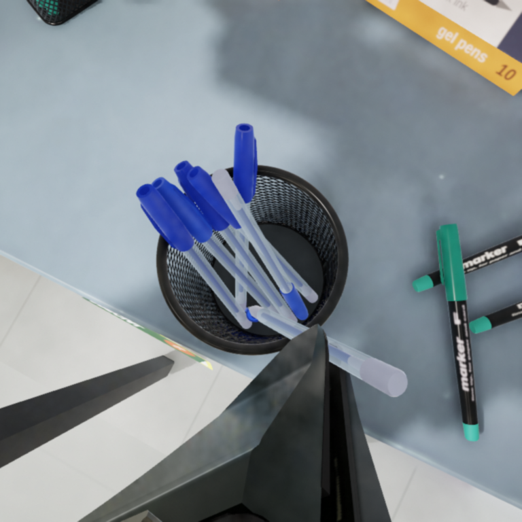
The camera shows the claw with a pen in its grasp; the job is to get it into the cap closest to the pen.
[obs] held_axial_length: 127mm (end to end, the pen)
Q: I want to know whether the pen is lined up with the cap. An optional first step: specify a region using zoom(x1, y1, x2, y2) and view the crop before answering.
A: zoom(190, 260, 290, 360)
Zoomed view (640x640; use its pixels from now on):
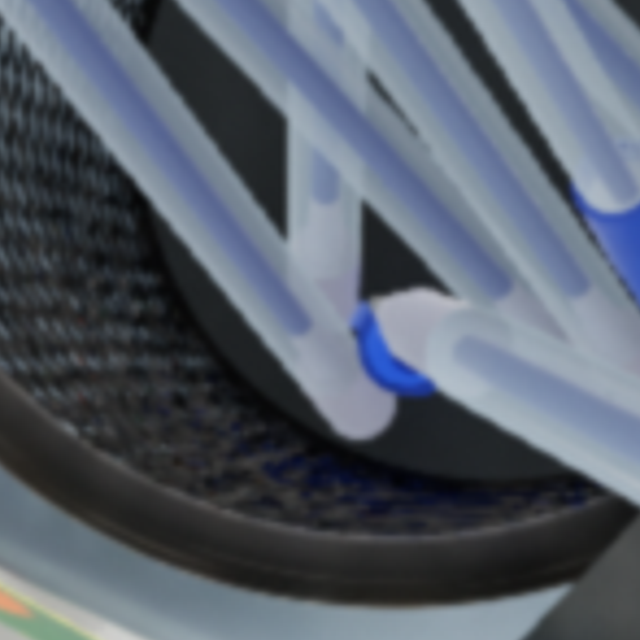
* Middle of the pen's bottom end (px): (371, 302)
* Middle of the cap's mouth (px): (407, 344)
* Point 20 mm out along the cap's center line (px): (400, 340)
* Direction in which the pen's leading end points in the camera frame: [-0.34, -0.05, 0.94]
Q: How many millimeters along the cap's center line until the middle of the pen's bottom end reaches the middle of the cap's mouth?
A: Can't tell exactly when looking along the axis: probably 11 to 36 mm. A look from the side would help.
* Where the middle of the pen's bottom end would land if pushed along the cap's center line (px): (378, 306)
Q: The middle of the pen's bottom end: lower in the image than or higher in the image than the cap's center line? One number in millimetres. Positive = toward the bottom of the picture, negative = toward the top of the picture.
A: -3.5
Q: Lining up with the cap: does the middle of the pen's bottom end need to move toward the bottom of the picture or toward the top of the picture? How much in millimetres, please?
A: Down, 3.5 mm
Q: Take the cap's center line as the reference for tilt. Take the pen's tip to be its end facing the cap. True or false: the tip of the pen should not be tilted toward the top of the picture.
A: True
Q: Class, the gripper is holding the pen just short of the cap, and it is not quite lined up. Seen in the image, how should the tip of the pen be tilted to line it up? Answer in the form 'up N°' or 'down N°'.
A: down 11°
